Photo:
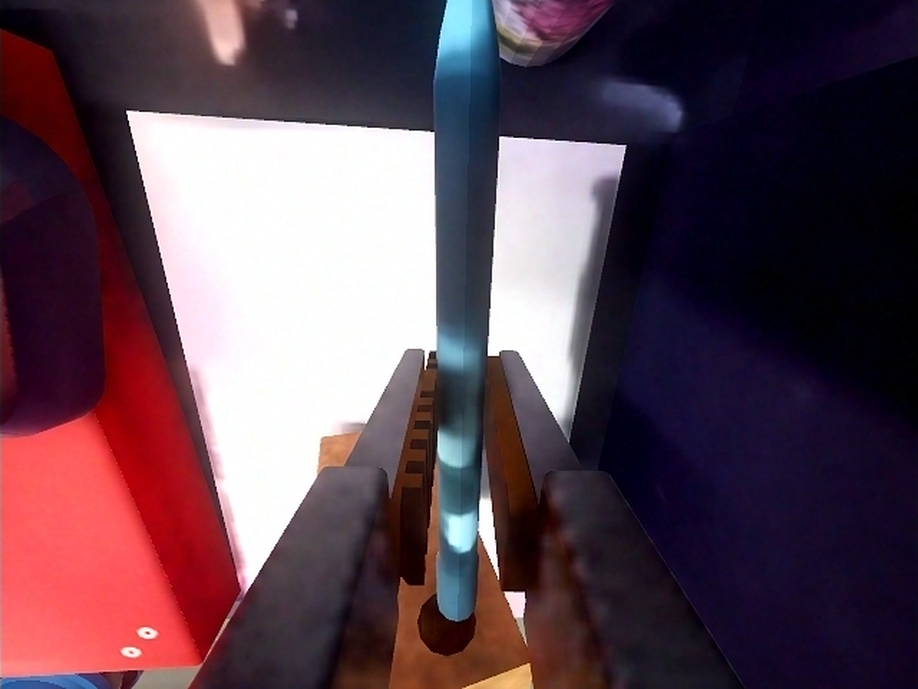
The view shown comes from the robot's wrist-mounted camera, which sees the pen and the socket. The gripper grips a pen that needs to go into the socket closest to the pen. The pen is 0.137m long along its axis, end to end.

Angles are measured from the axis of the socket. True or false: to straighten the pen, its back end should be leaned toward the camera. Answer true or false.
false
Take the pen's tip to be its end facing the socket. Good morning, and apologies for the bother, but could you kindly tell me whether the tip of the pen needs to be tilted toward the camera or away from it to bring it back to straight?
Toward
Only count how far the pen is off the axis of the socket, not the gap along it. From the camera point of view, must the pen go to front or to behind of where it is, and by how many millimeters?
To front, 2.3 mm
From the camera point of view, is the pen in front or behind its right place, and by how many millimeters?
Behind, 2.3 mm
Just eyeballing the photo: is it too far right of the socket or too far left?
It's too far right.
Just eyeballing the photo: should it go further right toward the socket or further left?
It should go further left.
